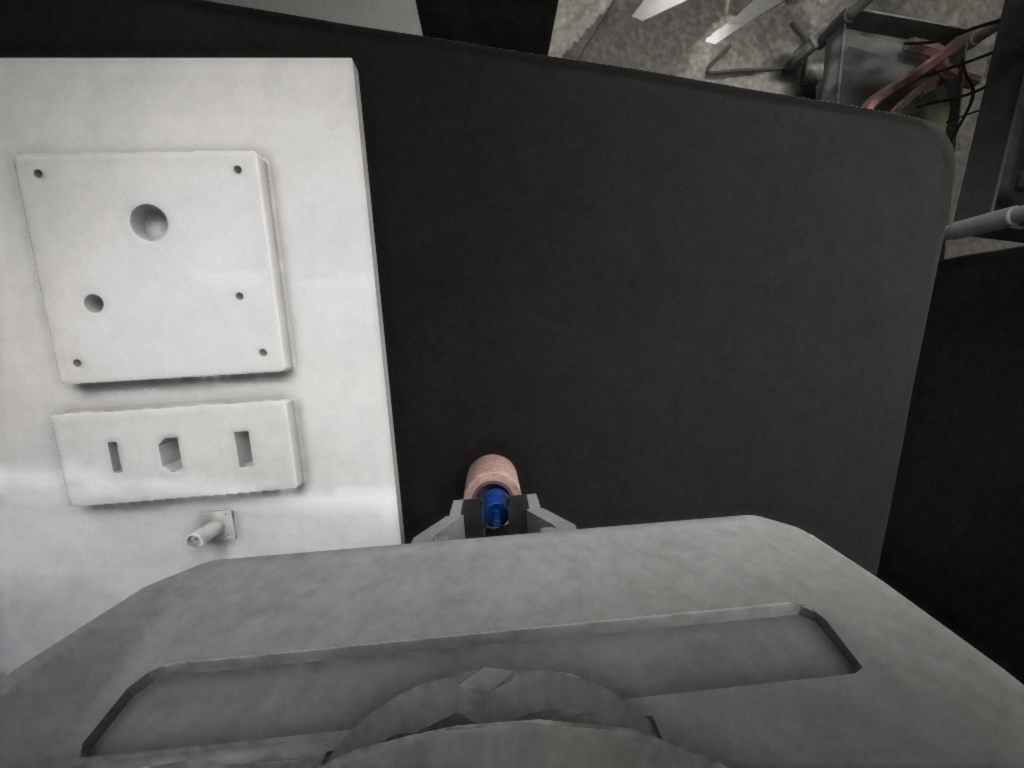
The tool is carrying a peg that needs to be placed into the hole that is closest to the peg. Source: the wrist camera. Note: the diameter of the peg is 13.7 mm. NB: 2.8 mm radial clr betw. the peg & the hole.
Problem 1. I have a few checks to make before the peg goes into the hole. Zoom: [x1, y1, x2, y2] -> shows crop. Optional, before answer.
[440, 440, 540, 540]
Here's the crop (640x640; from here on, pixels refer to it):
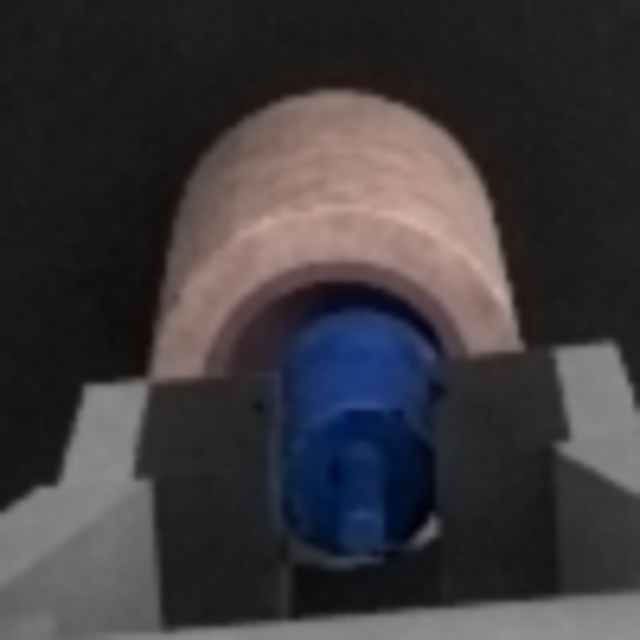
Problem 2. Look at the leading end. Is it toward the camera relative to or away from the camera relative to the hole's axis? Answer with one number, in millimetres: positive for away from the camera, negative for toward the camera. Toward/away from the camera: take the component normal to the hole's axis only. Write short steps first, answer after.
Leading end at [358, 387], hole at [337, 390]
Gap along the axis ≈ 3.6 mm
Pushed straight in, it lands at [357, 366]
Its miss has a component of 22.7 px toward the camera
Scale that way ≈ 11.46 px/mm
Offset = 22.7 / 11.46 = 2.0 mm
Answer: -2.0
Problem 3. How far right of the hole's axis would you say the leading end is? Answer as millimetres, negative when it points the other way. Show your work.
Leading end at [358, 387], hole at [337, 390]
Gap along the axis ≈ 3.6 mm
Pushed straight in, it lands at [357, 366]
Its miss has a component of 20.6 px right
Scale that way ≈ 12.01 px/mm
Offset = 20.6 / 12.01 = 1.7 mm
Answer: 1.7
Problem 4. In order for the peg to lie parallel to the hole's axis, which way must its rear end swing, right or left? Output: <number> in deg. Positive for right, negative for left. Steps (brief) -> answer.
Leading end at [358, 387]
20 mm back along its center line: [360, 522]
If it were straight, that would be at [363, 516]
The difference has a component of 3.8 px left
At about 13.92 px/mm, that's 3.8 / 13.92 = 0.3 mm
Its rear end leans asin(0.3 / 20) = 1° that way, so its leading end points right
Answer: 1
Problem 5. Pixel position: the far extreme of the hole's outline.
[341, 500]
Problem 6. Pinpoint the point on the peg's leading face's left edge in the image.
[274, 391]
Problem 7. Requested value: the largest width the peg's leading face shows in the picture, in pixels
168
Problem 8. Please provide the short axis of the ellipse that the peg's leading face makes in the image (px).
157
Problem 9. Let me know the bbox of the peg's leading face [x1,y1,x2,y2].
[274, 307, 441, 465]
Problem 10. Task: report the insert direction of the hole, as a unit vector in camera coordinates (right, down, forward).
[-0.07, -0.10, 0.99]
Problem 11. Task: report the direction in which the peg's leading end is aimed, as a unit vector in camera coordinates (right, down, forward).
[-0.06, -0.13, 0.99]
